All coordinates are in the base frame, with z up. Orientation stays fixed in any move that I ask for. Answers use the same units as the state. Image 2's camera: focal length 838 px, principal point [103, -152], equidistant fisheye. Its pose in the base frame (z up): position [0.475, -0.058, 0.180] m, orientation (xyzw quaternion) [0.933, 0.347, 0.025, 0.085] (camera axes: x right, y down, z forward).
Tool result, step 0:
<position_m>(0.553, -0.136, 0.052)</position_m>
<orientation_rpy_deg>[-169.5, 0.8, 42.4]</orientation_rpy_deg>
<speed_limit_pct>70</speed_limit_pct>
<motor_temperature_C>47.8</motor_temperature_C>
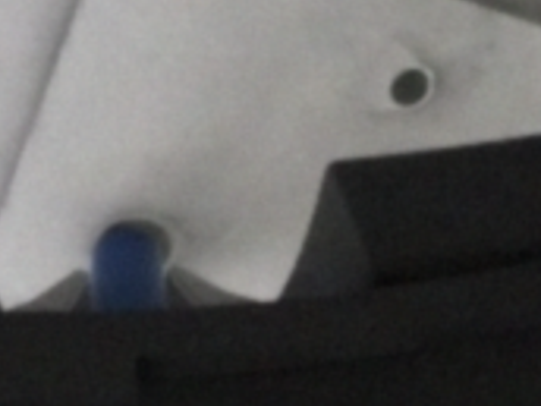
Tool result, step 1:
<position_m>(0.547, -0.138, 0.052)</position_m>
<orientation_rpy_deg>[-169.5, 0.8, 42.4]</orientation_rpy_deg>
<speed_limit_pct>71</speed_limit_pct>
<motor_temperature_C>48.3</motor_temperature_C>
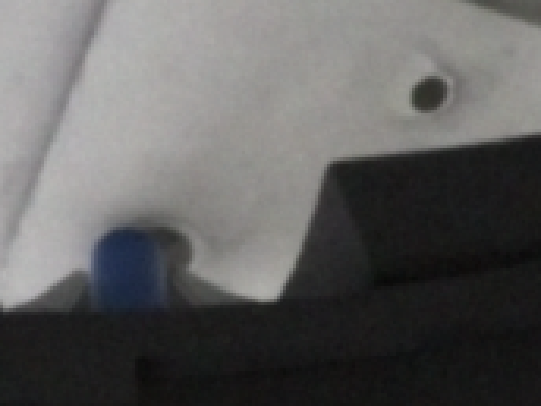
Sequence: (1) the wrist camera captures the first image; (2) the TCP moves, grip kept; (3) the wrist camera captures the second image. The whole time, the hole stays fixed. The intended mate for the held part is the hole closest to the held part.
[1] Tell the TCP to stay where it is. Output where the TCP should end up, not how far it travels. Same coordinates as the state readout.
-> (0.547, -0.138, 0.052)
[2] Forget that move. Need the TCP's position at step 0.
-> (0.553, -0.136, 0.052)
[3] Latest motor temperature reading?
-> 48.3 C
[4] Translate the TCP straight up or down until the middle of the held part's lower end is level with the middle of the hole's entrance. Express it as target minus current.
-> (0.000, 0.000, -0.004)
